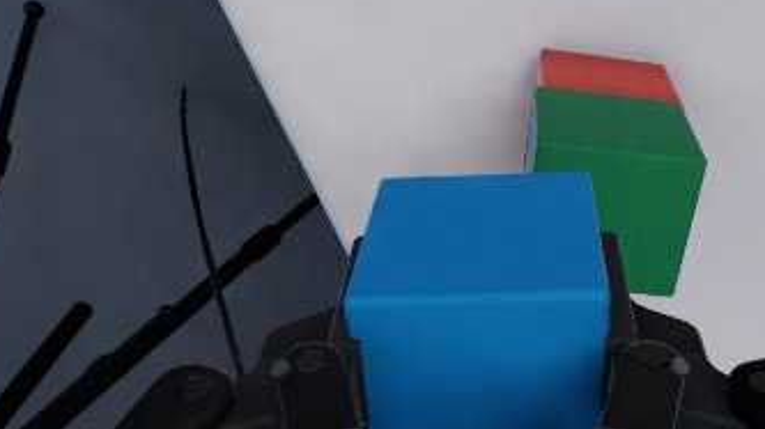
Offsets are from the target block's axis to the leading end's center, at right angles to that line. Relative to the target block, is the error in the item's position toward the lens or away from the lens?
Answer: Toward the lens
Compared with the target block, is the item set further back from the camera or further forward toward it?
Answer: Further forward
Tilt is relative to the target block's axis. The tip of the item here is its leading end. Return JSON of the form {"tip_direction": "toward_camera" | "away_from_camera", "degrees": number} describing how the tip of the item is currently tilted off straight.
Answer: {"tip_direction": "toward_camera", "degrees": 2}
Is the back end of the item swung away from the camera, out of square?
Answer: Yes
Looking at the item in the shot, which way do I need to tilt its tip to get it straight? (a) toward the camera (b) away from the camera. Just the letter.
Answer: b
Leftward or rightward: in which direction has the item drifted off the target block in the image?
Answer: Leftward
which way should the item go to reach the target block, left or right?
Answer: right
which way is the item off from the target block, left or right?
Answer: left
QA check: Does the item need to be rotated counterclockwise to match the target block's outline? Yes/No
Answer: No
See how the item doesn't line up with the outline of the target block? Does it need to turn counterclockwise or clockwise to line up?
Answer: clockwise
